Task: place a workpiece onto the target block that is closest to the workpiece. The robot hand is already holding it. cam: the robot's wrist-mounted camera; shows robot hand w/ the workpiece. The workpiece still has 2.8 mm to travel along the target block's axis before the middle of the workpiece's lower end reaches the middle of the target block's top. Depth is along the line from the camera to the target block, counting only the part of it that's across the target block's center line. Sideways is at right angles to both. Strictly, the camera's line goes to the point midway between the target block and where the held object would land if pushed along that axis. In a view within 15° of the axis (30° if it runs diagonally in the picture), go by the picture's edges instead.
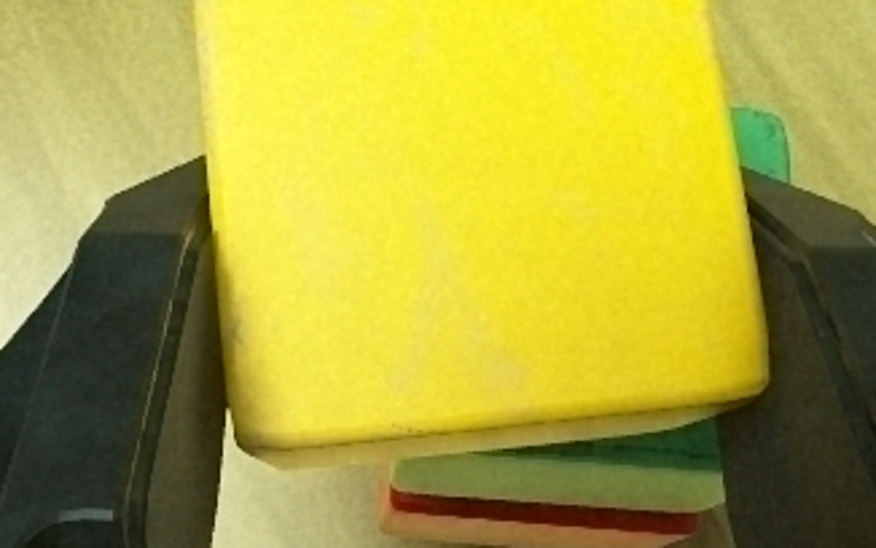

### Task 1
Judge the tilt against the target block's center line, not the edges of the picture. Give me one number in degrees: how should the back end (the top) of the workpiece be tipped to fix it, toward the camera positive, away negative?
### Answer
-6°

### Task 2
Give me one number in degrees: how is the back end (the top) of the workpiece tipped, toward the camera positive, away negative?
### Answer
+6°

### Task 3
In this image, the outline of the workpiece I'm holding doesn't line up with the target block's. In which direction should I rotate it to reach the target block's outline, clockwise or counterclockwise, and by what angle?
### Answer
Clockwise, 10°.

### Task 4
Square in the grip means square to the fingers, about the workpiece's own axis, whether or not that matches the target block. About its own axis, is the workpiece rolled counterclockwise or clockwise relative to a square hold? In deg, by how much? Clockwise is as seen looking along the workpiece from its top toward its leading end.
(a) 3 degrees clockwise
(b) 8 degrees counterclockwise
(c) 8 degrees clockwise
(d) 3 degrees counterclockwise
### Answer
b
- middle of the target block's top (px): [607, 269]
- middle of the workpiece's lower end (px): [447, 255]
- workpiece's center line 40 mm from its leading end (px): [471, 158]
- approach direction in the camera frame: [-0.01, 0.33, 0.95]
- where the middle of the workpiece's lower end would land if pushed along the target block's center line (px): [445, 263]
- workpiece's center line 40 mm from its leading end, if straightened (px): [494, 111]
